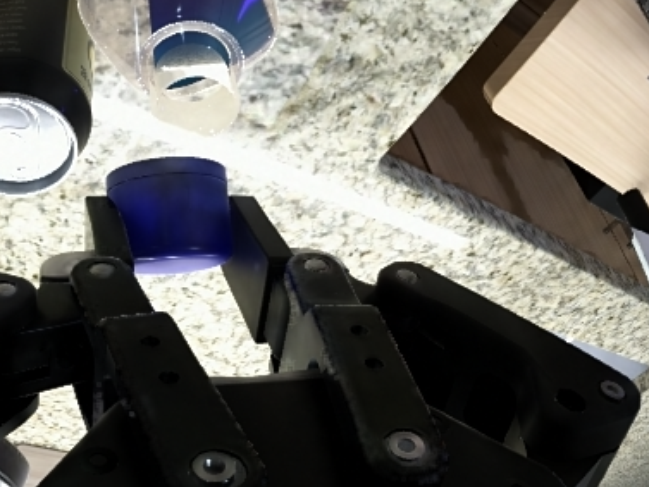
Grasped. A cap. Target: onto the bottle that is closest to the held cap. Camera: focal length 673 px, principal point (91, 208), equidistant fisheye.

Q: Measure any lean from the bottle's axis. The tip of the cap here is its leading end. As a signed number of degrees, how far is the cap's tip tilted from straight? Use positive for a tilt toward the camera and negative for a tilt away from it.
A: +29°
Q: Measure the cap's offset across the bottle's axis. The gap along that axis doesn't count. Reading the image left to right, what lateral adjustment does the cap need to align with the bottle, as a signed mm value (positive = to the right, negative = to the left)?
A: +10 mm
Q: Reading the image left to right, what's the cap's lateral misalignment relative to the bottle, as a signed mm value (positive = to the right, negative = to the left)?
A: -10 mm
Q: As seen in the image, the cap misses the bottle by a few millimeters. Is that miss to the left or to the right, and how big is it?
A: To the left, 10 mm
